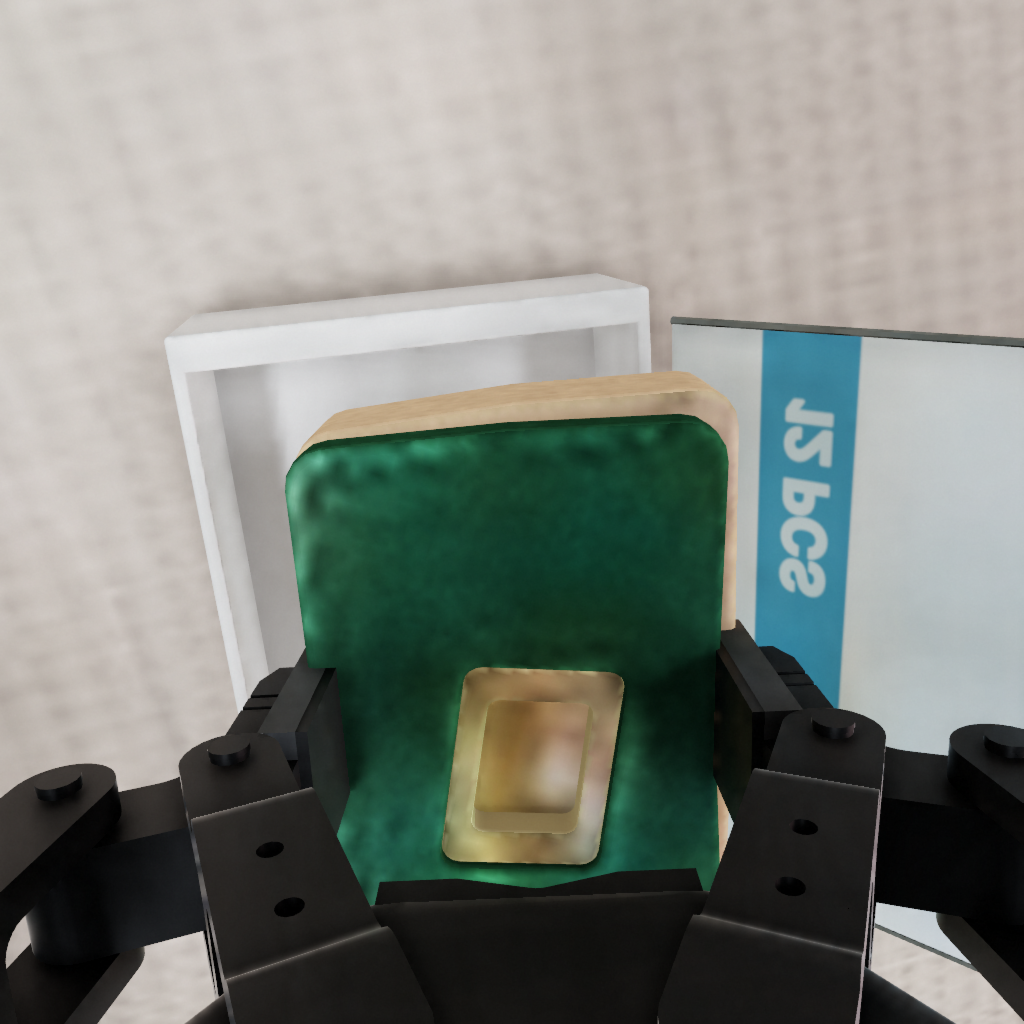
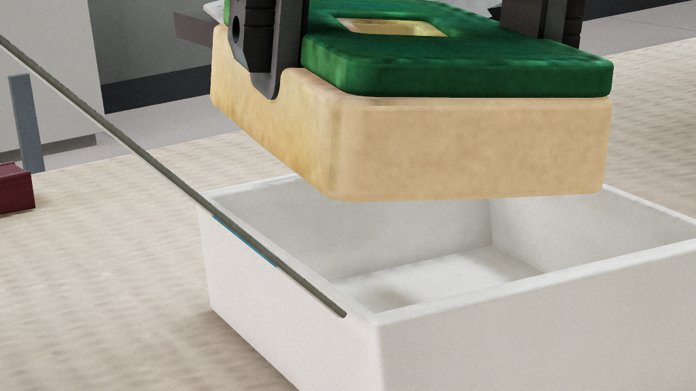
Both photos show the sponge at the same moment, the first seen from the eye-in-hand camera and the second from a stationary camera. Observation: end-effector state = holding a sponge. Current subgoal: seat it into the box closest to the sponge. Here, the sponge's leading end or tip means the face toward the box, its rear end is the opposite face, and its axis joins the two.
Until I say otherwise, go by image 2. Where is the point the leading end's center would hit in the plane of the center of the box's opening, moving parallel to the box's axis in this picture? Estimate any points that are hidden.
(398, 219)
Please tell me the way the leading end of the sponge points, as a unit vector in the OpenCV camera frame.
[-0.07, 0.97, 0.24]
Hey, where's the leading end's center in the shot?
(390, 143)
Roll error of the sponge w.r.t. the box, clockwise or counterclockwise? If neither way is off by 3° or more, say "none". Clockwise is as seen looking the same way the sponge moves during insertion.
none
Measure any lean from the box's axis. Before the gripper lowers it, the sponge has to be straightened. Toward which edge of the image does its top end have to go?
Left
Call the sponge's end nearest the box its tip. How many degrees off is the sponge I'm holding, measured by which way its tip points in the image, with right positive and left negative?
-10°
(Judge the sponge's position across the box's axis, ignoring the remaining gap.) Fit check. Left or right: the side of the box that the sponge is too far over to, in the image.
Left
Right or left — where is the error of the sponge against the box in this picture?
Left
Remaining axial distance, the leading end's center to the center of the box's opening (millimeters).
20 mm
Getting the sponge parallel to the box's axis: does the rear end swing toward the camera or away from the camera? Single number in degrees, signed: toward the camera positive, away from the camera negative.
1
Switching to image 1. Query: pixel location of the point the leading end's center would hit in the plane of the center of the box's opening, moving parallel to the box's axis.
(503, 631)
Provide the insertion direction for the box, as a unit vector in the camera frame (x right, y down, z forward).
[-0.18, -0.32, 0.93]
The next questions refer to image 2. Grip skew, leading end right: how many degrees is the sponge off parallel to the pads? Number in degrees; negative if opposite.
0
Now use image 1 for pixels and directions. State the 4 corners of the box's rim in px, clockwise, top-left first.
(186, 371), (644, 326), (653, 844), (288, 912)
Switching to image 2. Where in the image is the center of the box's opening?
(436, 211)
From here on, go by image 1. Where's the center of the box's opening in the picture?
(453, 641)
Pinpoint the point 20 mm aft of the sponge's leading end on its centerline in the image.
(524, 733)
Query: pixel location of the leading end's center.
(521, 677)
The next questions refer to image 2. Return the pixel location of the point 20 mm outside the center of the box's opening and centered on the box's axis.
(428, 135)
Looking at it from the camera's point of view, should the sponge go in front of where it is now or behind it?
behind
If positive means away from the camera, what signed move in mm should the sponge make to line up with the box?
+4 mm
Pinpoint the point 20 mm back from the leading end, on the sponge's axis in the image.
(396, 64)
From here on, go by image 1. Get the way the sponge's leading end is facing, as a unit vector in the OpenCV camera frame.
[-0.01, -0.29, 0.96]
